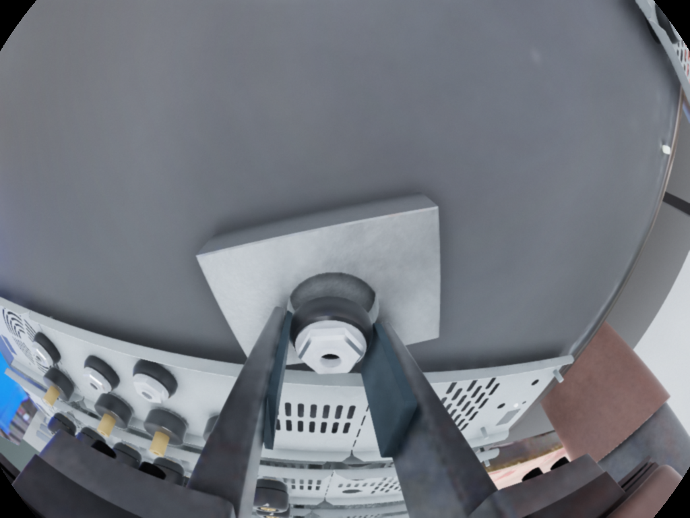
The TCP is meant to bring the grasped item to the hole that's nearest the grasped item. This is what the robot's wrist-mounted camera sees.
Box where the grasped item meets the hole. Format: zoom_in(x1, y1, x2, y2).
zoom_in(210, 210, 410, 410)
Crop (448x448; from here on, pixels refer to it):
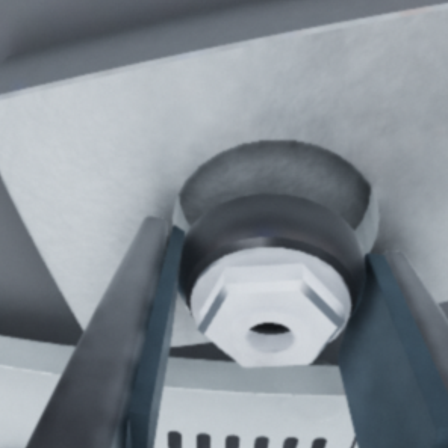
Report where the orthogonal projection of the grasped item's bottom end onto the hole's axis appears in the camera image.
(276, 244)
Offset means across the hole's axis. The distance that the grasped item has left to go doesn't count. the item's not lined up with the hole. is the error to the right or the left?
to the left
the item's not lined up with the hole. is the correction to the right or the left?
to the right
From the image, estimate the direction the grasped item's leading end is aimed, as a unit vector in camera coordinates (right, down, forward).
[-0.02, -0.49, 0.87]
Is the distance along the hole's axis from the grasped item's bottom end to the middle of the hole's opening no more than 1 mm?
No
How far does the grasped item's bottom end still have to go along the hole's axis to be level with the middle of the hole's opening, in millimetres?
4.0 mm
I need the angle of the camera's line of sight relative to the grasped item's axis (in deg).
44
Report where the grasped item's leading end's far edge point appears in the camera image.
(274, 326)
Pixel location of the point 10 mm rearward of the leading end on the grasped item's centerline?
(270, 312)
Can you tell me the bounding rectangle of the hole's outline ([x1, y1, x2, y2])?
[172, 139, 379, 300]
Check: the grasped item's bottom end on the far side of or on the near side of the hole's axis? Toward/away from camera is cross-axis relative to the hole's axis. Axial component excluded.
Far side
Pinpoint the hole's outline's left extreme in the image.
(173, 230)
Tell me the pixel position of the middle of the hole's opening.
(276, 228)
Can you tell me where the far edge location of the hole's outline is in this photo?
(278, 300)
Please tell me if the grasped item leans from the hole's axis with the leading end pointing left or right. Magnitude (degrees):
2 deg right
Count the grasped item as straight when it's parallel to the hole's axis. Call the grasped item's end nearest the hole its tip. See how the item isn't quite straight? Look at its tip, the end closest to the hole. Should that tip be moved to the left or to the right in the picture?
Left
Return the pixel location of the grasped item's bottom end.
(271, 266)
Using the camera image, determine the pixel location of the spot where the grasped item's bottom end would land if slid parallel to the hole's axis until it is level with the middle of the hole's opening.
(271, 250)
